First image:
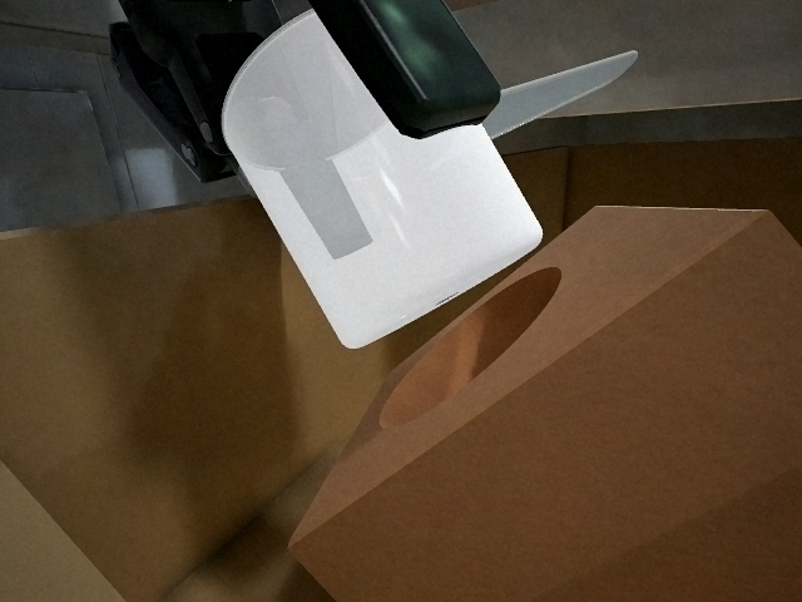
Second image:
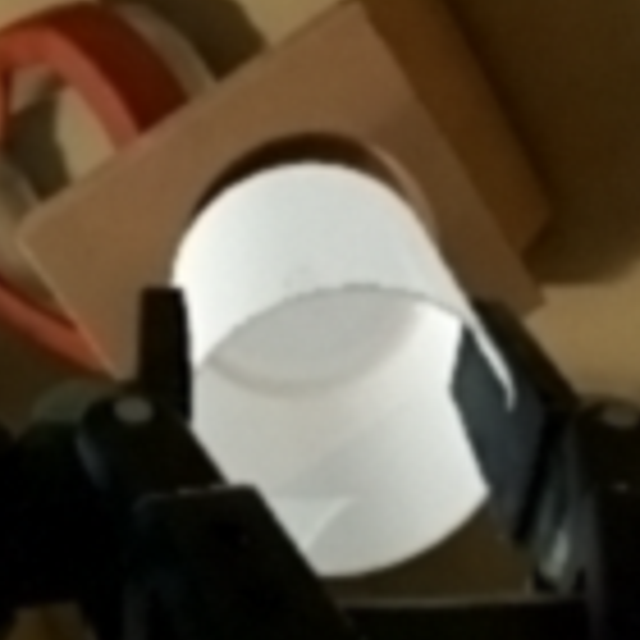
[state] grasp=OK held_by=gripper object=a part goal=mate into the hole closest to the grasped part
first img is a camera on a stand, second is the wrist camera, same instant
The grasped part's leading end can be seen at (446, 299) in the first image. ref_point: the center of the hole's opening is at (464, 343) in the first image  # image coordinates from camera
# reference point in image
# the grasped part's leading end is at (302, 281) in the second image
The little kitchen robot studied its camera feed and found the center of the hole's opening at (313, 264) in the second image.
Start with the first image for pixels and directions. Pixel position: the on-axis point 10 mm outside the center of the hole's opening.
(432, 307)
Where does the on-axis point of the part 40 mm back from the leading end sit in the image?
(350, 134)
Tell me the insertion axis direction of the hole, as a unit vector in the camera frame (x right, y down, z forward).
[0.66, 0.75, 0.03]
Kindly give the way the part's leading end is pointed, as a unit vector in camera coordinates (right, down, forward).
[0.49, 0.87, -0.09]
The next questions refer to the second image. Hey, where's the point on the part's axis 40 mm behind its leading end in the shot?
(336, 408)
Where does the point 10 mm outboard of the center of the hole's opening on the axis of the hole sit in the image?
(323, 275)
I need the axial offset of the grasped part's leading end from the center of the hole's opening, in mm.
9 mm
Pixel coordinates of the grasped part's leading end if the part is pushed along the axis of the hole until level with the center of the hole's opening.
(293, 269)
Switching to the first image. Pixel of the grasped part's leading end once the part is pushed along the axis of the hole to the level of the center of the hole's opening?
(477, 334)
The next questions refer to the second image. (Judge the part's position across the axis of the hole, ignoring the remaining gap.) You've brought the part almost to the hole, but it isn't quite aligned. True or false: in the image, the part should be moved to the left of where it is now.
False
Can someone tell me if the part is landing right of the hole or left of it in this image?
It's landing left of it.
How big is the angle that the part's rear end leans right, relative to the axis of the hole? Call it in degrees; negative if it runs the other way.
-2
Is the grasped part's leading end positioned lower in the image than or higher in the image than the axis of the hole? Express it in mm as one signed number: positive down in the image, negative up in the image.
1
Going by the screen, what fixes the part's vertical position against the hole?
Bring it higher
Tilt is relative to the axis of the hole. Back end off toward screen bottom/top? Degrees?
Toward screen bottom, 14°
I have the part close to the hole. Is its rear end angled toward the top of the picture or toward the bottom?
Bottom
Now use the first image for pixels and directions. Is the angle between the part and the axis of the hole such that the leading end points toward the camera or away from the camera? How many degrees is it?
Toward, 8°
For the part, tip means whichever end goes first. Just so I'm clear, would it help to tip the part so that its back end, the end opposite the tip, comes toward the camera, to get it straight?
Yes
